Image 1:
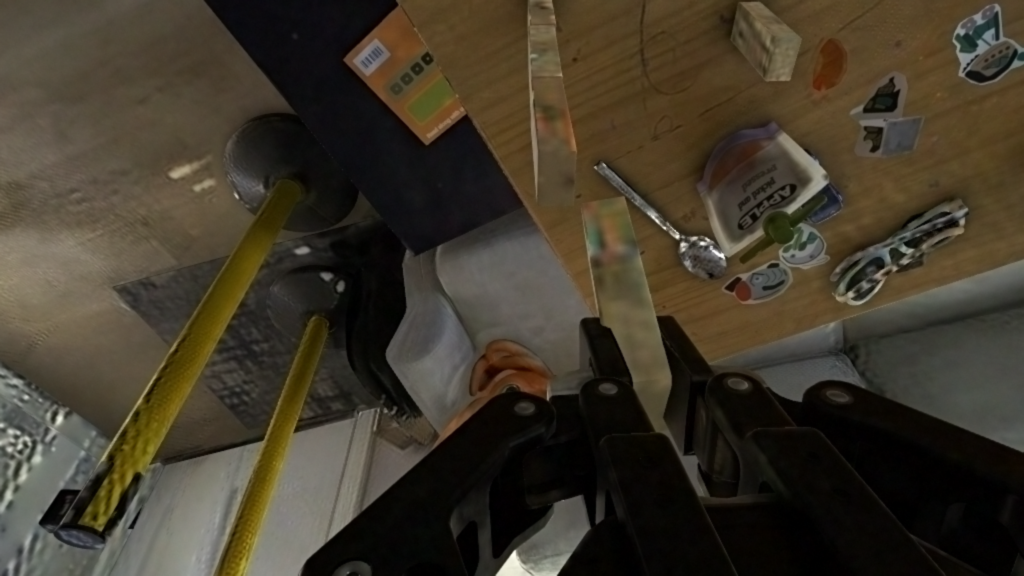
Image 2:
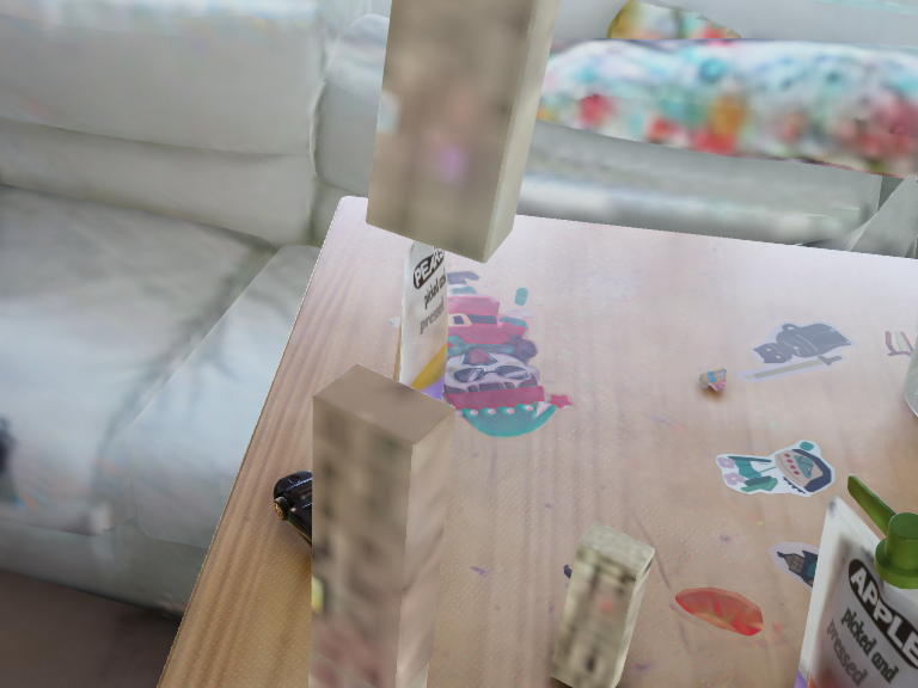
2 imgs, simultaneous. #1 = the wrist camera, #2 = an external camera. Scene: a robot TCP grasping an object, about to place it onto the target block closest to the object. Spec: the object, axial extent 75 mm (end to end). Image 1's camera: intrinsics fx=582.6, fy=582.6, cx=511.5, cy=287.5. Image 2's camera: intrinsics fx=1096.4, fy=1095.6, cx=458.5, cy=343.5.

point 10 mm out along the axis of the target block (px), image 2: (387, 360)

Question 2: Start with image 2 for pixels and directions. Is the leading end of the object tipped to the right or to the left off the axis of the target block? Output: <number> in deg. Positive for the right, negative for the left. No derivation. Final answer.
-4

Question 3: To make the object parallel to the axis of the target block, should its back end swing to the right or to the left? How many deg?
4° left
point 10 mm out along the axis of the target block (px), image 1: (558, 193)
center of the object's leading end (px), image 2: (439, 228)

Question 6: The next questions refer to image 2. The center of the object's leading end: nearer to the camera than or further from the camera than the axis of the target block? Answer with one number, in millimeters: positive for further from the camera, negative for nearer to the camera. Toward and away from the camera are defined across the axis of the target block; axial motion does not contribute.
+13

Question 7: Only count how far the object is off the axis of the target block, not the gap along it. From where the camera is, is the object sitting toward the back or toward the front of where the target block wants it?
back
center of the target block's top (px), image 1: (556, 179)
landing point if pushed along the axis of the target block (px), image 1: (594, 179)
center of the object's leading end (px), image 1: (605, 227)
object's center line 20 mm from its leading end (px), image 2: (454, 132)

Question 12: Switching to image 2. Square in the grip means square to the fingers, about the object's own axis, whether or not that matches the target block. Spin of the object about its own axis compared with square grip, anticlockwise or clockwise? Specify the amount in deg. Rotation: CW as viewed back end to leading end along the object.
11° anticlockwise

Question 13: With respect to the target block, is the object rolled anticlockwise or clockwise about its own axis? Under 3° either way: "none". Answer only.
anticlockwise

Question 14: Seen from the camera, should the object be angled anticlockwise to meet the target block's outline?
No
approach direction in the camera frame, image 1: [0.00, -0.65, 0.76]
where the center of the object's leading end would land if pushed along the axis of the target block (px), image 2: (428, 366)
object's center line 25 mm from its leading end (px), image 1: (615, 275)
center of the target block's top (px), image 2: (384, 401)

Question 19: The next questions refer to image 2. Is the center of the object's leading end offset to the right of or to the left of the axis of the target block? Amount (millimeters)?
8 mm right

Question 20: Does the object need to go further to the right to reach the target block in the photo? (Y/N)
N
